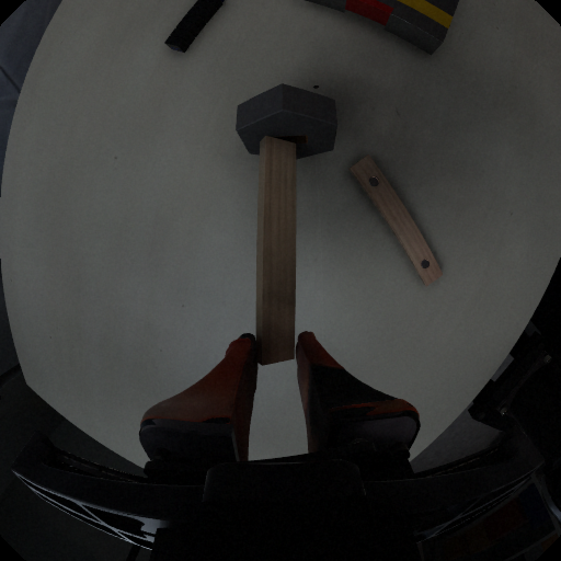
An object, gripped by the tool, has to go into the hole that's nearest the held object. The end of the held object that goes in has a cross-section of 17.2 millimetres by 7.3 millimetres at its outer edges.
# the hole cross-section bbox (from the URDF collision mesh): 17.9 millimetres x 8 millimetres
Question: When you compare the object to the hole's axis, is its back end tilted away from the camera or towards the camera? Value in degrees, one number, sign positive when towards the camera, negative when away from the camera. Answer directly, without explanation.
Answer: 1

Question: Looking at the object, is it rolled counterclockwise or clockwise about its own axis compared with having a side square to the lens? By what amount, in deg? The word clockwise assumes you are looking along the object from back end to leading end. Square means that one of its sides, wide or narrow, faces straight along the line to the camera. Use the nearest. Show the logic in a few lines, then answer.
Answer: Across its leading end, its midline runs from (262, 138) to (292, 145)
Square to the camera, that would run from (261, 142) to (295, 142)
So it's rolled about 27° clockwise
Final answer: clockwise, 27°

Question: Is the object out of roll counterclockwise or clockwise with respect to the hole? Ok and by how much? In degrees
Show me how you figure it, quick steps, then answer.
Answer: Across its leading end, its midline runs from (262, 138) to (292, 145)
Matched to the hole, that would run from (261, 143) to (295, 141)
So it's rolled about 35° clockwise
Final answer: clockwise, 35°

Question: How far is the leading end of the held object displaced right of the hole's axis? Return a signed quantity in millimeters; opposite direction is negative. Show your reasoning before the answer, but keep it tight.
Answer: Leading end at (278, 142), hole at (288, 139)
Gap along the axis ≈ 1.3 mm
Pushed straight in, it lands at (278, 139)
Its miss has a component of 10.4 px left
Scale that way ≈ 1.97 px/mm
Offset = 10.4 / 1.97 = 5.3 mm
Final answer: -5.3

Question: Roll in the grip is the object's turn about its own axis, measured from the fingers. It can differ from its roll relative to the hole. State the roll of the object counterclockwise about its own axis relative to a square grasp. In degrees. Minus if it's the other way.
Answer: -26

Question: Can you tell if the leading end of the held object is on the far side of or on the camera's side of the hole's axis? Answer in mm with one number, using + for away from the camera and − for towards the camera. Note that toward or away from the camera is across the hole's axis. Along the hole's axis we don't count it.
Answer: -0.1

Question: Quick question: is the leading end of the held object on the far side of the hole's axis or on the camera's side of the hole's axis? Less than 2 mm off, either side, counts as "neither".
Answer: neither
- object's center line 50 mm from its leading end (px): (277, 237)
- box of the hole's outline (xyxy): [269, 135, 306, 144]
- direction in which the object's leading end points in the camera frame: [0.01, -1.00, -0.01]
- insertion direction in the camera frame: [0.00, -1.00, -0.04]
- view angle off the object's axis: 60°
